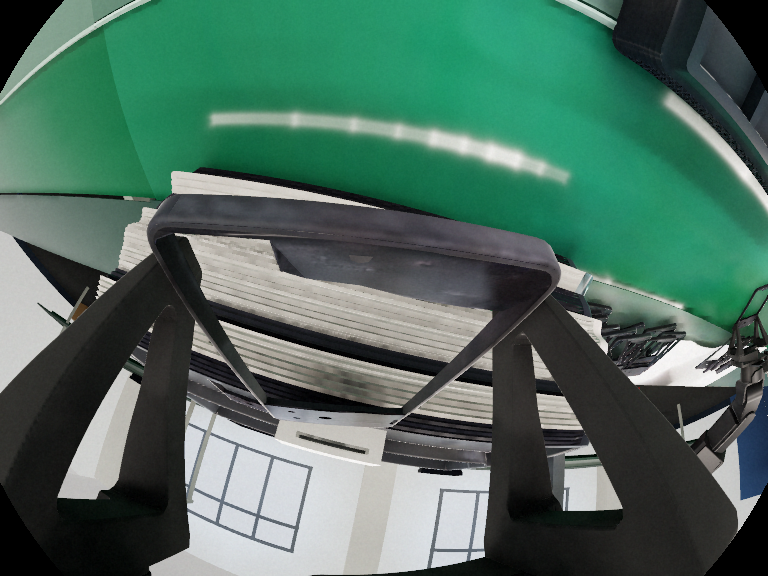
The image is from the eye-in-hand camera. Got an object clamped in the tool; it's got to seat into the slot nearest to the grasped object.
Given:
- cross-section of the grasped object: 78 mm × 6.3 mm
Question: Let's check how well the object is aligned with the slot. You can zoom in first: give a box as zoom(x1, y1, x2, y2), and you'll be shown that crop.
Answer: zoom(190, 160, 530, 500)
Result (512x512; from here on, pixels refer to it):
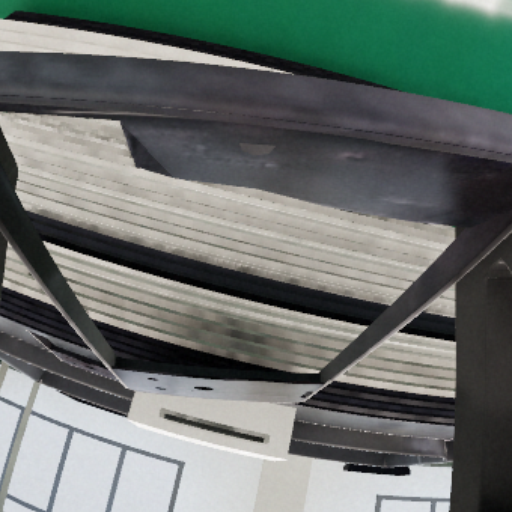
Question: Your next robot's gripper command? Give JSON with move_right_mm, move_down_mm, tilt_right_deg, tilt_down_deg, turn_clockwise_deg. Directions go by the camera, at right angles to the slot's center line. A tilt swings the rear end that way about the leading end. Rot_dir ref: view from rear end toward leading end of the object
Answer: {"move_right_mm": 1.8, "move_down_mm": 4.5, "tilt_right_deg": 0, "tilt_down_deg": 0, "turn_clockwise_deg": 11}
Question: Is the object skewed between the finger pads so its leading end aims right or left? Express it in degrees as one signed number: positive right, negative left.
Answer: 0
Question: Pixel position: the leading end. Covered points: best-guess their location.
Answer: (215, 393)
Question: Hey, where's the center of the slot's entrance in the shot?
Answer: (214, 427)
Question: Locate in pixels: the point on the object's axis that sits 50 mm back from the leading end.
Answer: (218, 369)
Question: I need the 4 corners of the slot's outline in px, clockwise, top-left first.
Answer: (160, 407), (270, 434), (268, 444), (158, 416)
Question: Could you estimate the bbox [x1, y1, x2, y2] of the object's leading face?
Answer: [135, 378, 294, 403]
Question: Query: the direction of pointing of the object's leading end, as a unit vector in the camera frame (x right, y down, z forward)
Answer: [-0.18, 0.57, 0.80]
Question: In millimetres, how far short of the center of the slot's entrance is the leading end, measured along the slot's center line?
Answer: Can't tell exactly when looking along the axis: roughly 101 to 135 mm. A look from the side would help.
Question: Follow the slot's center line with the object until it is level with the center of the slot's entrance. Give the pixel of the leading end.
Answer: (212, 420)
